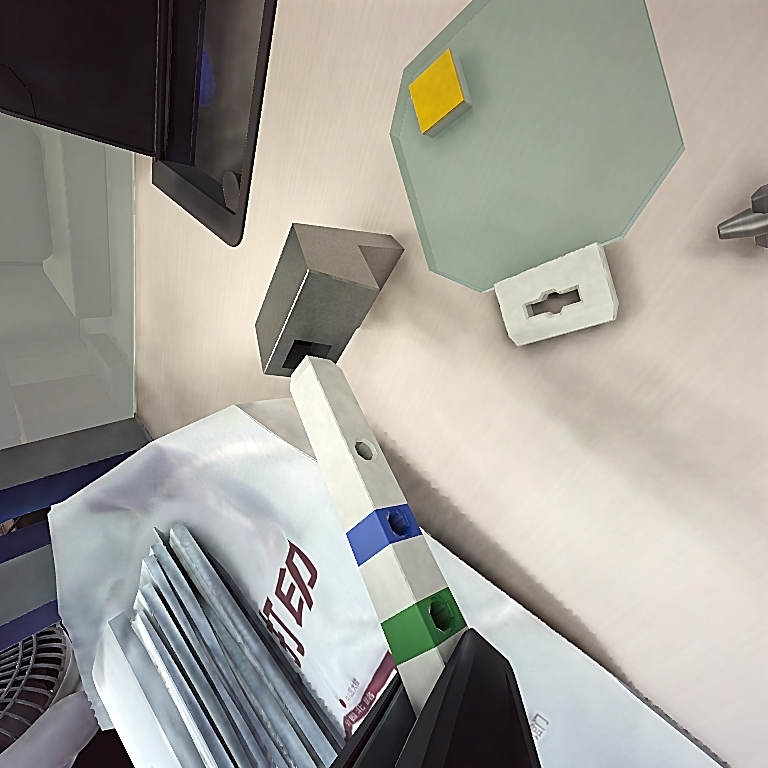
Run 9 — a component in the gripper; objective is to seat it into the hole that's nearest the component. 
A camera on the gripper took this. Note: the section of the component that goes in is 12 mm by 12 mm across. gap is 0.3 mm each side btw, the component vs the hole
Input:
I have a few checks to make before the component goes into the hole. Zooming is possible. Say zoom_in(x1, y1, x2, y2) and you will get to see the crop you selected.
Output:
zoom_in(200, 290, 400, 490)
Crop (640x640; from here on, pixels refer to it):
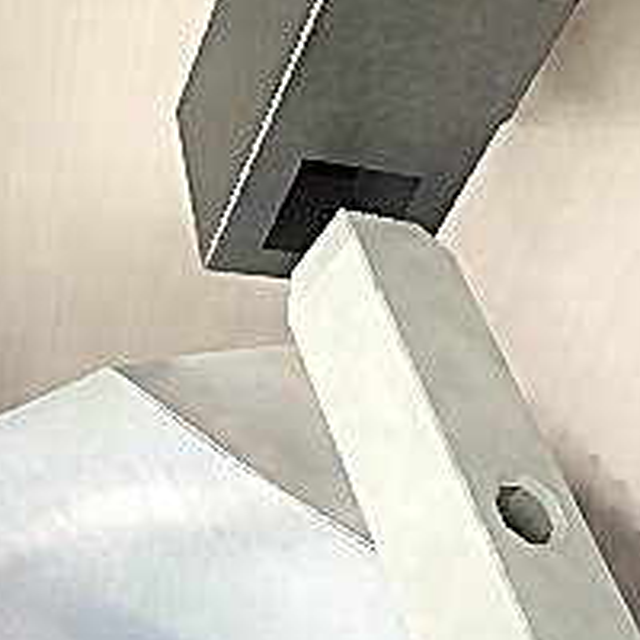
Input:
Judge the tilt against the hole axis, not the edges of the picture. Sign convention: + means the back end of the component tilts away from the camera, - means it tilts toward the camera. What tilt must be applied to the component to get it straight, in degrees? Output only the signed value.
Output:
-4
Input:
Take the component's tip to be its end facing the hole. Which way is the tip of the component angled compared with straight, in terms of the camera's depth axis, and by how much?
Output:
Toward the camera, 4°
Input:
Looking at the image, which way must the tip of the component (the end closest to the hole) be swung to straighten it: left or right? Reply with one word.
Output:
right
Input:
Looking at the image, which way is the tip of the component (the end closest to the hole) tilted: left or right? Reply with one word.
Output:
left
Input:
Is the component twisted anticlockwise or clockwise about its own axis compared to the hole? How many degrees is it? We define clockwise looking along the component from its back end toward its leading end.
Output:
clockwise, 11°
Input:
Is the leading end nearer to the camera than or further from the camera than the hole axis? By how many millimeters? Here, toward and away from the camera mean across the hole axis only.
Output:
nearer, 2 mm
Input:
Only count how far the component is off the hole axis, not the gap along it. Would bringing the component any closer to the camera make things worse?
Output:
Yes
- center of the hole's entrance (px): (342, 213)
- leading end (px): (354, 247)
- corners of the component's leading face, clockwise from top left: (338, 203), (423, 220), (369, 287), (284, 274)
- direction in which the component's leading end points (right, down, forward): [-0.42, -0.76, 0.50]
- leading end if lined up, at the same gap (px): (355, 260)
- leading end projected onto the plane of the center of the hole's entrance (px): (341, 199)
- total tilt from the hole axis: 8°
